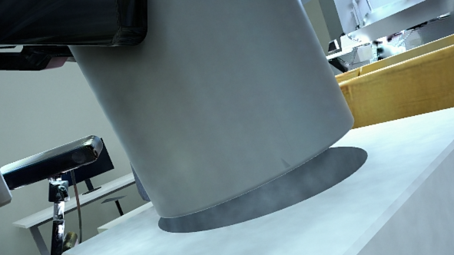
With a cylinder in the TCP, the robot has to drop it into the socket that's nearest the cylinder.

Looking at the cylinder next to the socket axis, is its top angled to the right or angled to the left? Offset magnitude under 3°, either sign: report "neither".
left
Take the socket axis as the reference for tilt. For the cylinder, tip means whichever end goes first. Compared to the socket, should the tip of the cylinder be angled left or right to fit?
Left.
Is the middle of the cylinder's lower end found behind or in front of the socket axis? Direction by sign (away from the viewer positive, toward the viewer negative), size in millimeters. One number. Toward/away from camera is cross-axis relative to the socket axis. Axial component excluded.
0
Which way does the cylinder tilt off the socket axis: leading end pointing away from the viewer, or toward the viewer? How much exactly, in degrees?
1° toward
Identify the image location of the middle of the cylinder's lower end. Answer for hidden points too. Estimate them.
x=253, y=166
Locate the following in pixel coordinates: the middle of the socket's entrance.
x=257, y=183
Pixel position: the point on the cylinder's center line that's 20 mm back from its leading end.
x=209, y=77
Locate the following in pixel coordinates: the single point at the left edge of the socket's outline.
x=160, y=218
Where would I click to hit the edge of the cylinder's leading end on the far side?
x=248, y=154
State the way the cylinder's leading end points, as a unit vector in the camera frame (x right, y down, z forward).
[0.45, 0.89, 0.11]
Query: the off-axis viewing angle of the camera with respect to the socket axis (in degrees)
77
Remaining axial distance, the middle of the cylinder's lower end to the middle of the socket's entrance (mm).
4 mm
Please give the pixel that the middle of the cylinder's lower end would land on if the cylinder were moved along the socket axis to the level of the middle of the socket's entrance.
x=259, y=183
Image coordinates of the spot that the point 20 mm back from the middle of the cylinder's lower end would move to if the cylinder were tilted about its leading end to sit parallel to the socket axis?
x=219, y=73
